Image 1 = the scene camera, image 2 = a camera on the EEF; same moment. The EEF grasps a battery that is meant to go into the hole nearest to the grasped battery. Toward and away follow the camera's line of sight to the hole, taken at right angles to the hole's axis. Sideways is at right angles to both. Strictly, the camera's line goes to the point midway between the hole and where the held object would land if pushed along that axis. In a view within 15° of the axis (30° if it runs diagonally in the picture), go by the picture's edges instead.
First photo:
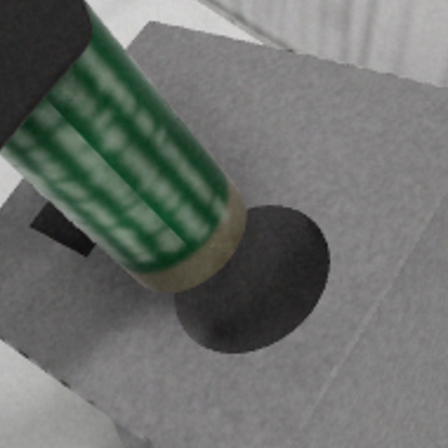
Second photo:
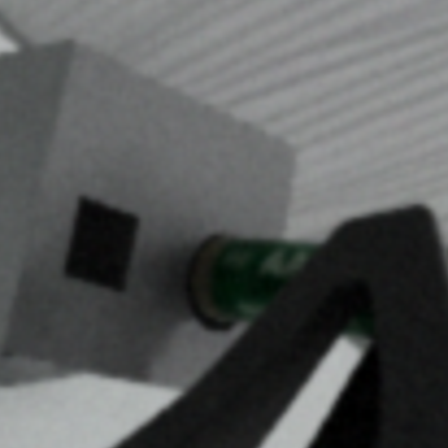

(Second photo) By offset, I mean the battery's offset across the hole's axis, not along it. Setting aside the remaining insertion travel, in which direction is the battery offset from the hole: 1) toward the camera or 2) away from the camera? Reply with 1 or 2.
1
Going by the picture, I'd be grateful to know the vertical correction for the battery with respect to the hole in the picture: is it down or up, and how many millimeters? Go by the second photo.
Down, 0.7 mm
